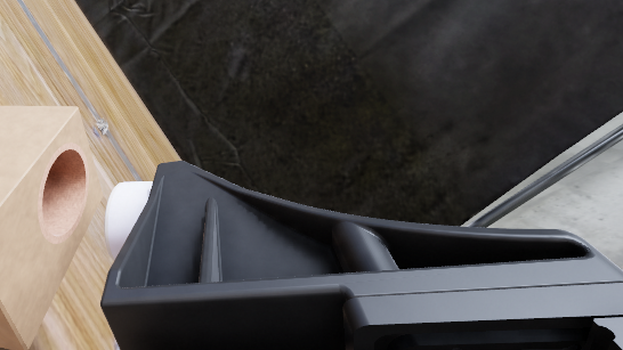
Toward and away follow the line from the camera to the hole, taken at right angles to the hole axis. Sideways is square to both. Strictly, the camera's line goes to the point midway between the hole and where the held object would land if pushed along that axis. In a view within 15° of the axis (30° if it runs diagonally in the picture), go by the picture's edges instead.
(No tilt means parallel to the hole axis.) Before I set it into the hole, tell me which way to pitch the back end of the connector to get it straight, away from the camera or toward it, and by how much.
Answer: Away from the camera by 4°
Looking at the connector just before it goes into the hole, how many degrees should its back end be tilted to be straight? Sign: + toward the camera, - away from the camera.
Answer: -4°
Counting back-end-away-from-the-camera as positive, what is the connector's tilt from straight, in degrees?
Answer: -4 degrees
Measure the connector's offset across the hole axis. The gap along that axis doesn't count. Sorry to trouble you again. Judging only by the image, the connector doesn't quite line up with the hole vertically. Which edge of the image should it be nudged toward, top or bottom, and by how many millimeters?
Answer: Top, 10 mm
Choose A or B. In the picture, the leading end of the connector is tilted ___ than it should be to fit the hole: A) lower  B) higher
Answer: A
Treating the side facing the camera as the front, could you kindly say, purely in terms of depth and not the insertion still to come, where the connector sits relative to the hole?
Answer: Behind it
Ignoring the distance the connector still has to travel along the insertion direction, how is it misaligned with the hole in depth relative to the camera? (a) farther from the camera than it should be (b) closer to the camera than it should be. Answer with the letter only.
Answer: a
